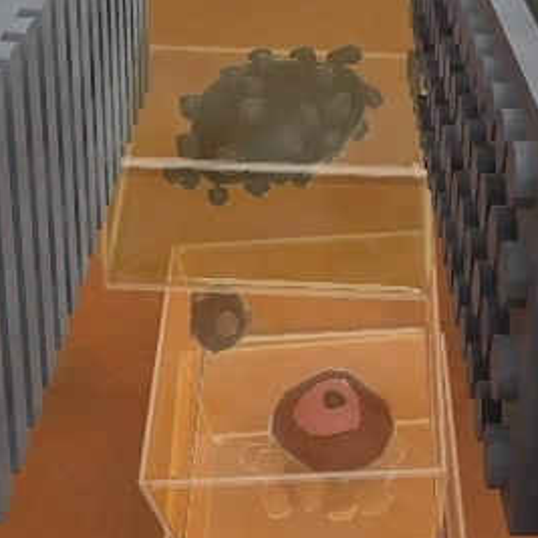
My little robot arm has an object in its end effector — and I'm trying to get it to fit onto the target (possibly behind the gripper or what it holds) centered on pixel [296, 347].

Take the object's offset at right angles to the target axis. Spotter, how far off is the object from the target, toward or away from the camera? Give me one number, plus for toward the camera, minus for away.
-6.7 mm
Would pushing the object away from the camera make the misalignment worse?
Yes
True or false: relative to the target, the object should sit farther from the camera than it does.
False
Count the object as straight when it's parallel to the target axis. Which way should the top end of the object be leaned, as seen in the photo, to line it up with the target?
Left
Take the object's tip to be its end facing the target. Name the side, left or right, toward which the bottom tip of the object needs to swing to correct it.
right
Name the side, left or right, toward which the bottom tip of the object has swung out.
left
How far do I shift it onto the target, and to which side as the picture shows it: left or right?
1.2 mm to the left
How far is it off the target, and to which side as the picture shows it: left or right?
1.2 mm to the right
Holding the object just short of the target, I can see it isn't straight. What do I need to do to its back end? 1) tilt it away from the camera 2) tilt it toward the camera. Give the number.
1
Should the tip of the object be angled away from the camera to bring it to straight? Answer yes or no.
no
